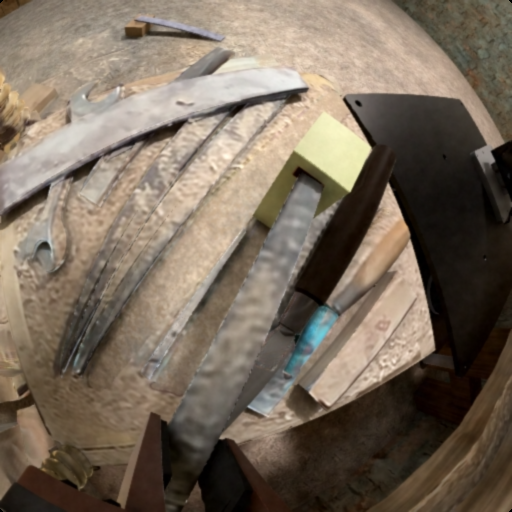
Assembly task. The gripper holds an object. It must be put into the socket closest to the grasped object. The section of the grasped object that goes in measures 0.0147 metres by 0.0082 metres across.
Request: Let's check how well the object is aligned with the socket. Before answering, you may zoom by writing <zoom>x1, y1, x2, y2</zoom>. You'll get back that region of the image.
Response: <zoom>200, 140, 340, 280</zoom>
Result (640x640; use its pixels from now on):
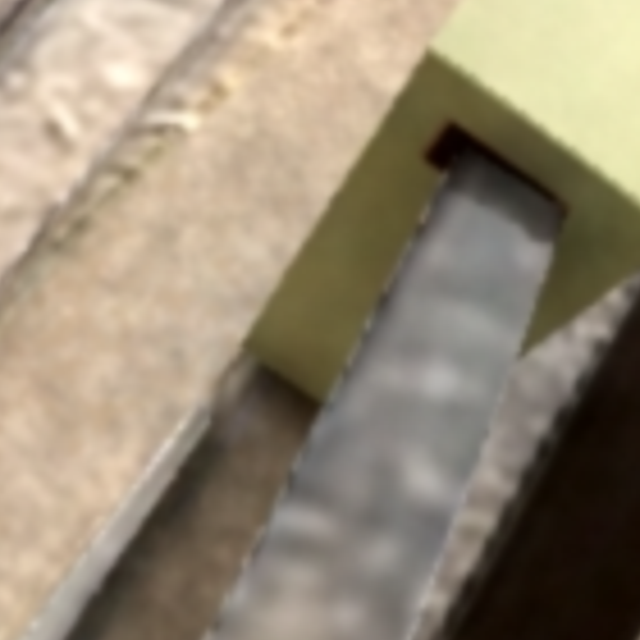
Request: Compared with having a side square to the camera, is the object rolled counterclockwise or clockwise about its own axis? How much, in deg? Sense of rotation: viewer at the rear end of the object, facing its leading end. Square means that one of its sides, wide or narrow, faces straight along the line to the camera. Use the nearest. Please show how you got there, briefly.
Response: Across its leading end, its midline runs from (451, 162) to (556, 219)
Square to the camera, that would run from (448, 167) to (559, 215)
So it's rolled about 8° clockwise
Final answer: Clockwise, 8°
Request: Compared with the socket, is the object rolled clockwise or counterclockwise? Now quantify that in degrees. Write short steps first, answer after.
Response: Across its leading end, its midline runs from (451, 162) to (556, 219)
Matched to the socket, that would run from (452, 160) to (554, 221)
So it's rolled about 4° counterclockwise
Final answer: Counterclockwise, 4°
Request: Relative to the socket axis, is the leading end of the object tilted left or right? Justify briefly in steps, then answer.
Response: Leading end at (504, 190)
30 mm back along its center line: (410, 410)
If it were straight, that would be at (373, 397)
The difference has a component of 38.0 px right
At about 10.12 px/mm, that's 38.0 / 10.12 = 3.8 mm
Its rear end leans asin(3.8 / 30) = 7° that way, so its leading end points left
Final answer: Left
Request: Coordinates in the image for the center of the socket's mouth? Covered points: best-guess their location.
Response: (493, 181)
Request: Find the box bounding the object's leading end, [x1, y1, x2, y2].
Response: [439, 142, 571, 236]
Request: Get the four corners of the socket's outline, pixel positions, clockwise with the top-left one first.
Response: (451, 120), (568, 205), (532, 238), (422, 158)
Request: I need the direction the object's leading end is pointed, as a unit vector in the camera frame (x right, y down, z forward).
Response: [0.41, -0.86, 0.31]
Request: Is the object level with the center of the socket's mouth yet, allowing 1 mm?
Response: Yes
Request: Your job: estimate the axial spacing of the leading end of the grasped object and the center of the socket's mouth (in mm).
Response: 0.6 mm
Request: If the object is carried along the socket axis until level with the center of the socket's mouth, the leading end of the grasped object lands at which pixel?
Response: (506, 187)
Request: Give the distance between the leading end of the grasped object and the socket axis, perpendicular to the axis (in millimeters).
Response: 1.6 mm
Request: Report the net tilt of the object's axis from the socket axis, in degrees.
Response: 8°
